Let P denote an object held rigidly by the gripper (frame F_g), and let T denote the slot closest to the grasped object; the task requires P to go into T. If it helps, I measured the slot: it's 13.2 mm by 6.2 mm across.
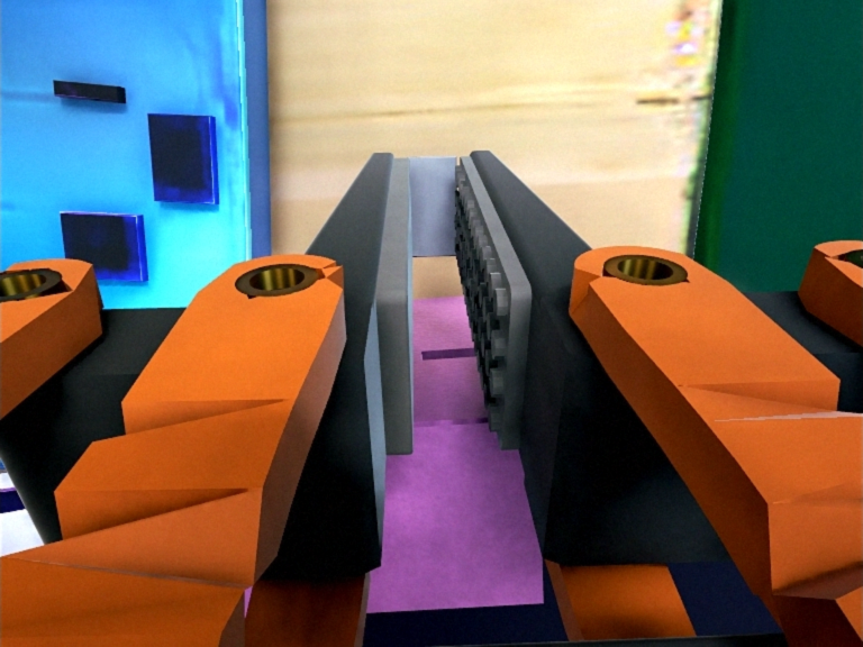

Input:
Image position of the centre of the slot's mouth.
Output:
(452, 353)
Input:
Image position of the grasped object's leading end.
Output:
(433, 255)
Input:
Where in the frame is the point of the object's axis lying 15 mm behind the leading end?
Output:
(432, 182)
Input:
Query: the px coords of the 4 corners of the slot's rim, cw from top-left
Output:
(421, 351), (482, 347), (485, 355), (420, 360)
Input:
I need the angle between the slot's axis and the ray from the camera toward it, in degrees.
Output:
72 deg
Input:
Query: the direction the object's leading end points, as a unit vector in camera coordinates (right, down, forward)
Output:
[0.02, 0.97, 0.24]
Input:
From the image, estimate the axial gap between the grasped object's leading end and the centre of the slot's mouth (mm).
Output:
20.2 mm
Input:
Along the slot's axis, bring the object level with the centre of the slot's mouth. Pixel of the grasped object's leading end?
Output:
(440, 347)
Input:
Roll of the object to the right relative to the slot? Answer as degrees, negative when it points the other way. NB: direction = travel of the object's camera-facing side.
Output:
+3
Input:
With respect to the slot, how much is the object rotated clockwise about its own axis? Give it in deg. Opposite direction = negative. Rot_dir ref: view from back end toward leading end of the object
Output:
-3
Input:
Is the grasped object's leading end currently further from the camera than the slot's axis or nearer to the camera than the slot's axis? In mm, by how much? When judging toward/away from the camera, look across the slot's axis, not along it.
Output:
further, 4.9 mm
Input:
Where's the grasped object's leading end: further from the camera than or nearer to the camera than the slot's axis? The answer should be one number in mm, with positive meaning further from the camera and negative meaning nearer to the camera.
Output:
+4.9
